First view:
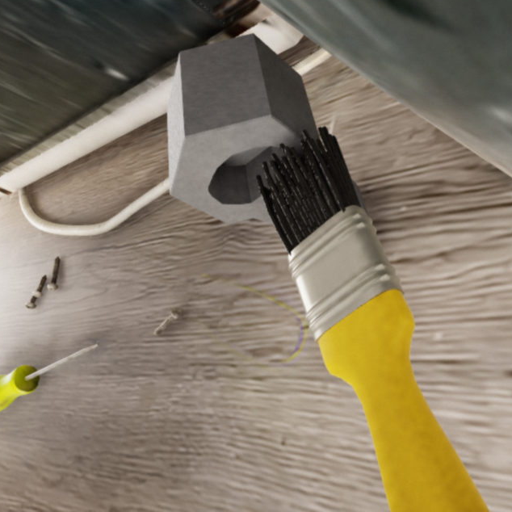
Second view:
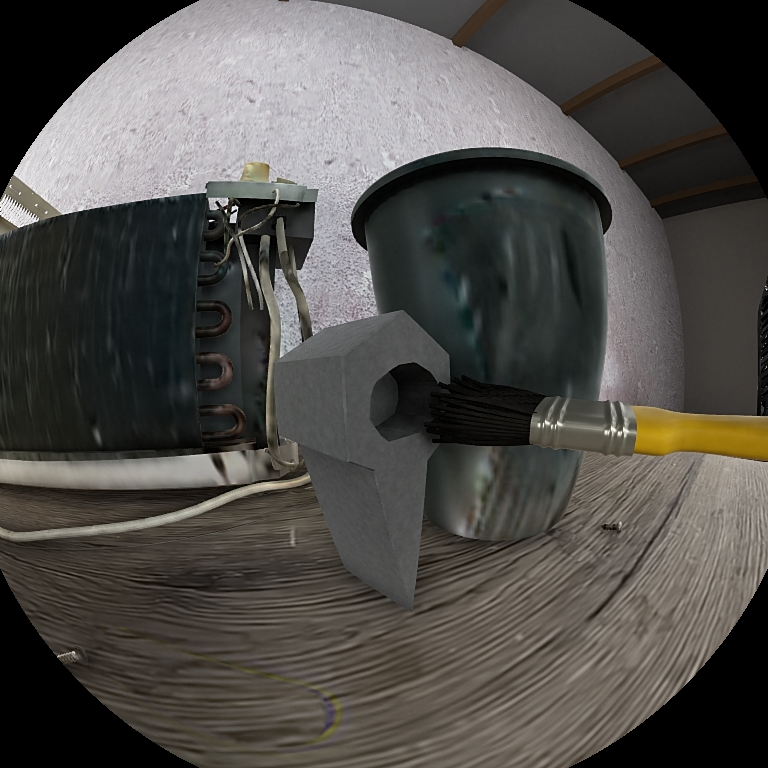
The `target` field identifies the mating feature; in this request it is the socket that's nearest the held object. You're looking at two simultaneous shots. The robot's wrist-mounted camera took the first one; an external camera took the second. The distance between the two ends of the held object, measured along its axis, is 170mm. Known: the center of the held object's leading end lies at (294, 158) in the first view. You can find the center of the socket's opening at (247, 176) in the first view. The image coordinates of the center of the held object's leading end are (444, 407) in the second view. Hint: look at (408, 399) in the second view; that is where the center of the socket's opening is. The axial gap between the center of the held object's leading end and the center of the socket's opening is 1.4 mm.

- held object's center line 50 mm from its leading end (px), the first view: (348, 293)
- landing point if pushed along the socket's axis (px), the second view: (441, 406)
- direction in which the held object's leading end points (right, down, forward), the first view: [-0.30, -0.73, 0.61]
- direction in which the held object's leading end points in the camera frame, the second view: [-0.76, -0.06, 0.65]
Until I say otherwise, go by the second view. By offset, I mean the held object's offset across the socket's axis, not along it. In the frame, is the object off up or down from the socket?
down
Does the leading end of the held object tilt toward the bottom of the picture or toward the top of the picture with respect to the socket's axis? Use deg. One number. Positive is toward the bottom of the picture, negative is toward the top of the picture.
-2
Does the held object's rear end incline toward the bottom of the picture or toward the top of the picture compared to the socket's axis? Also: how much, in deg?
down, 2°
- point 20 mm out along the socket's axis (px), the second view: (470, 403)
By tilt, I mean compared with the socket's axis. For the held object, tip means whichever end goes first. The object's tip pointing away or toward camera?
toward
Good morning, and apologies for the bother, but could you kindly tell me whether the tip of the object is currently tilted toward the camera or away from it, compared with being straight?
Toward
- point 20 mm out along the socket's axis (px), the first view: (255, 226)
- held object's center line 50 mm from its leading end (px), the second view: (605, 424)
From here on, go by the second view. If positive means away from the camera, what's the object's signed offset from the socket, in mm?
+16.3 mm
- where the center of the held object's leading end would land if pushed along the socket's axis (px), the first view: (293, 155)
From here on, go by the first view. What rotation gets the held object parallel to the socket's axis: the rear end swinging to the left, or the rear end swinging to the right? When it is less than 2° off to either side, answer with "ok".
left
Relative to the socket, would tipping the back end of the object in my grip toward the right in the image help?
No
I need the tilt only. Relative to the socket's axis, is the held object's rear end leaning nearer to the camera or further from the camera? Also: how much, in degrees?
nearer, 1°
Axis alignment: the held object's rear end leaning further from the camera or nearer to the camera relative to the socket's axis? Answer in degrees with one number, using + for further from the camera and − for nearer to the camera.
-1
